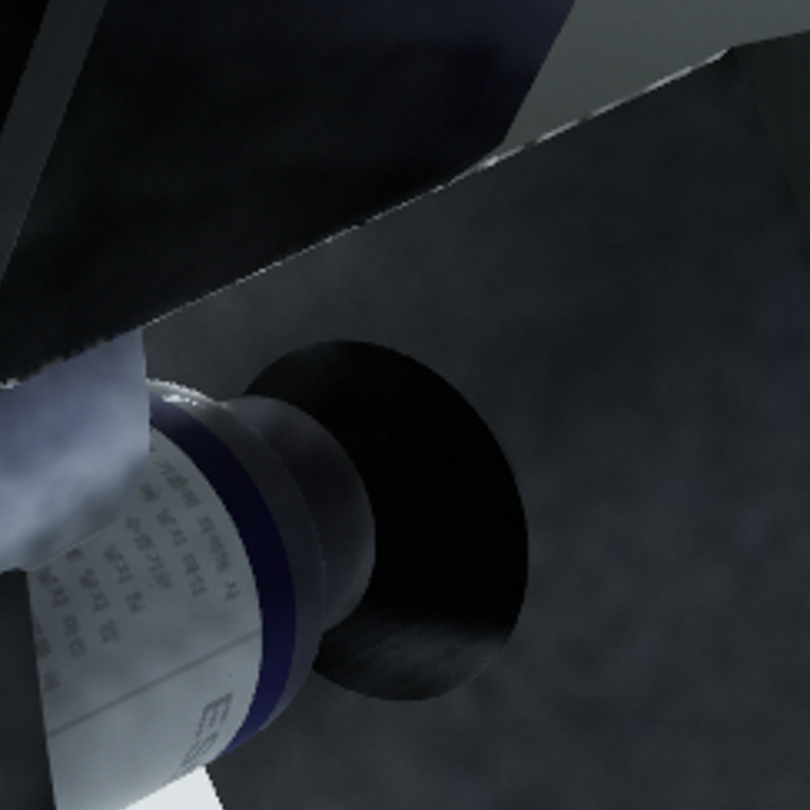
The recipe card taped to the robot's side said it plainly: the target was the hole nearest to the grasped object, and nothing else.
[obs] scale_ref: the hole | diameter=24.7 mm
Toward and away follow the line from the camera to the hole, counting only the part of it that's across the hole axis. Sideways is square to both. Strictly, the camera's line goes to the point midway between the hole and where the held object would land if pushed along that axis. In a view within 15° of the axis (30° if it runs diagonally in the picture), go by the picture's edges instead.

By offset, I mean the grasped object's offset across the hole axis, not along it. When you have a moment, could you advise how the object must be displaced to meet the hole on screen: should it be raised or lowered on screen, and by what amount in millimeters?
Lowered, 2.9 mm
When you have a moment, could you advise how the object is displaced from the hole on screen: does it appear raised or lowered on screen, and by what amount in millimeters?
Raised, 2.9 mm
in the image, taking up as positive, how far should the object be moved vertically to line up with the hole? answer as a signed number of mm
-2.9 mm
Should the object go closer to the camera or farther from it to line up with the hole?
Closer
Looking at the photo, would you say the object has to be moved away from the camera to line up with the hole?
No
